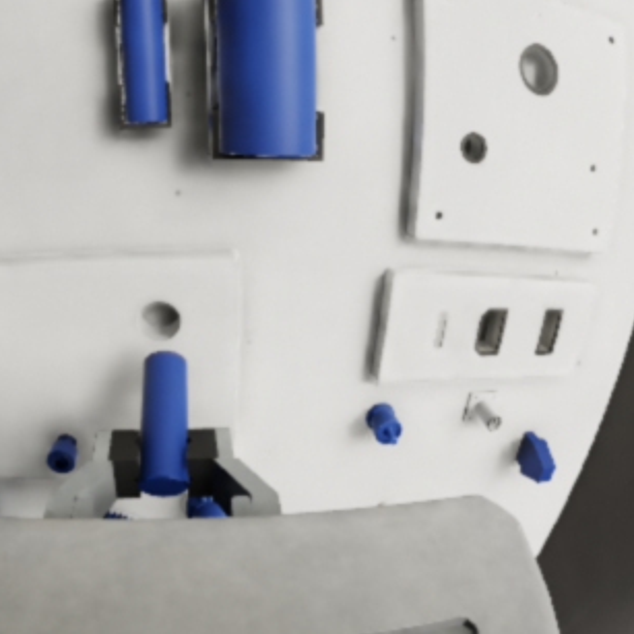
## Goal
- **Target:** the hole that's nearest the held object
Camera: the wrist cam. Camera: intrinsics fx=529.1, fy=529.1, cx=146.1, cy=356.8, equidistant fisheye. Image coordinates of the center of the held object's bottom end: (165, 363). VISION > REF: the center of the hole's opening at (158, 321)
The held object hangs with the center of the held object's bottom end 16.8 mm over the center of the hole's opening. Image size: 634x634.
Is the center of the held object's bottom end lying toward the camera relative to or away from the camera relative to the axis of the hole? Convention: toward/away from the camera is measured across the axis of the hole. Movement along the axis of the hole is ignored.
Away

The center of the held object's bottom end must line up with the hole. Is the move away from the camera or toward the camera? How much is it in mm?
9.2 mm toward

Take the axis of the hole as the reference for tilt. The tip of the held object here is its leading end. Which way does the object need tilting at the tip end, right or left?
Right

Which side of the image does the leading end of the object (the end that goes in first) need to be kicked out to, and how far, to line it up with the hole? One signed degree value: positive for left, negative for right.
-2°

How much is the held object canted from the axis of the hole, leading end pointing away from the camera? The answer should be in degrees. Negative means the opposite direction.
-25

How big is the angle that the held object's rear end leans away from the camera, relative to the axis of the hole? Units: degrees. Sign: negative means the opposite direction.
25

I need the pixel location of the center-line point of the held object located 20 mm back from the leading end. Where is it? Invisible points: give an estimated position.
(164, 409)

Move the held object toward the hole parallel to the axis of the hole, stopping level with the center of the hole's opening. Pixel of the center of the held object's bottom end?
(166, 343)

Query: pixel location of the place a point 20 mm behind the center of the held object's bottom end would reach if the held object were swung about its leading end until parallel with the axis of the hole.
(163, 390)

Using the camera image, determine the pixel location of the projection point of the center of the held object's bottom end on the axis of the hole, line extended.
(157, 340)
